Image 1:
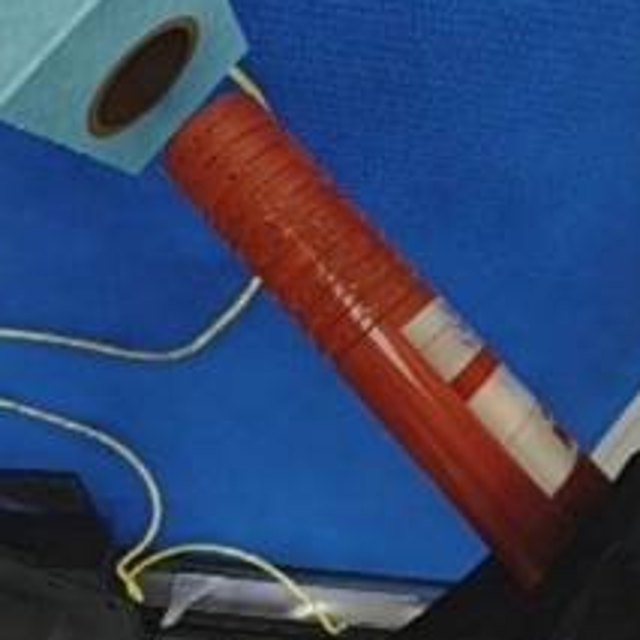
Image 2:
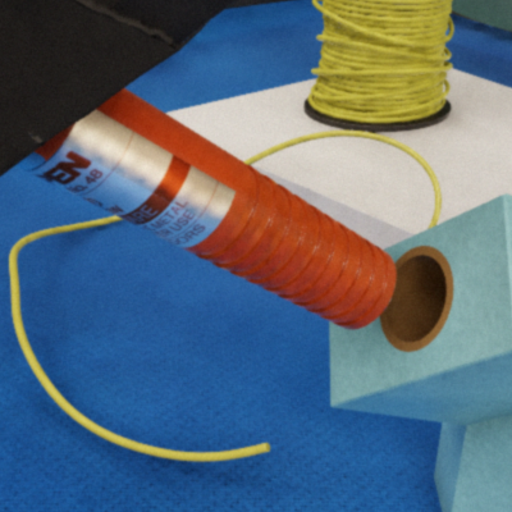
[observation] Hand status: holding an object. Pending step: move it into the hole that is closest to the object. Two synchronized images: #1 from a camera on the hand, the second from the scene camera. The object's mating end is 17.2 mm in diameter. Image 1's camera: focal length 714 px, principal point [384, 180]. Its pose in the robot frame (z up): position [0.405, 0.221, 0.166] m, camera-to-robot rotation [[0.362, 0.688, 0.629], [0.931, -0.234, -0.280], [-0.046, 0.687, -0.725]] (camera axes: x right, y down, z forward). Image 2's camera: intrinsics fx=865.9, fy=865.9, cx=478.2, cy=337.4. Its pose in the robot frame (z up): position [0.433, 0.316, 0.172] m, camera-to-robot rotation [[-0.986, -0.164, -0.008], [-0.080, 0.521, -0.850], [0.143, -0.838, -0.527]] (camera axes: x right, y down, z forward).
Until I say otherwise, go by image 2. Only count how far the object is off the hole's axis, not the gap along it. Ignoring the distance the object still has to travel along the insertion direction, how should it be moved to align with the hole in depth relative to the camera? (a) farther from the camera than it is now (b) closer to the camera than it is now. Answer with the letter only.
b
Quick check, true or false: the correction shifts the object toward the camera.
True
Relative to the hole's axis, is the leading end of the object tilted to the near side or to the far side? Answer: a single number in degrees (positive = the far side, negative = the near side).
+4
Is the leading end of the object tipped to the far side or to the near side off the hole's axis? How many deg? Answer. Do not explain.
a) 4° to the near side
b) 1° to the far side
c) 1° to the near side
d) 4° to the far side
d
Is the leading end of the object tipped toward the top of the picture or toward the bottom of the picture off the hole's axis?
down
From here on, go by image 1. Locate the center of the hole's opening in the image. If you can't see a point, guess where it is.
[145, 78]
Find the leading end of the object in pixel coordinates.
[207, 130]
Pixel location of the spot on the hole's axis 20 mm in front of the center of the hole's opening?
[255, 169]
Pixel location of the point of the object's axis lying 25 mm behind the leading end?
[323, 259]
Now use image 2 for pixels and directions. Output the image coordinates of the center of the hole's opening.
[414, 298]
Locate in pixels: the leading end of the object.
[365, 290]
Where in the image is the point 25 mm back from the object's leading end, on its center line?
[268, 236]
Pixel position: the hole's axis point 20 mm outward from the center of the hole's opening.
[335, 276]
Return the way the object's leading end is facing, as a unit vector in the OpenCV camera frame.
[0.57, 0.33, 0.75]
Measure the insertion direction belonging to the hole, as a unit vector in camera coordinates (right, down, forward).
[0.68, 0.17, 0.72]
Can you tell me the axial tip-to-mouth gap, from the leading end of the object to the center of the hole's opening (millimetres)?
11 mm
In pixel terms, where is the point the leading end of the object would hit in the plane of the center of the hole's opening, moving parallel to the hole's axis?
[406, 301]
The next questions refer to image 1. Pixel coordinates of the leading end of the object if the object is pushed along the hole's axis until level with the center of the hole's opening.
[150, 83]
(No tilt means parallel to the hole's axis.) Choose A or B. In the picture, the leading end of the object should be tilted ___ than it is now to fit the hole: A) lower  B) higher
A
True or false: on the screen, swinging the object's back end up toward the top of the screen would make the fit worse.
False
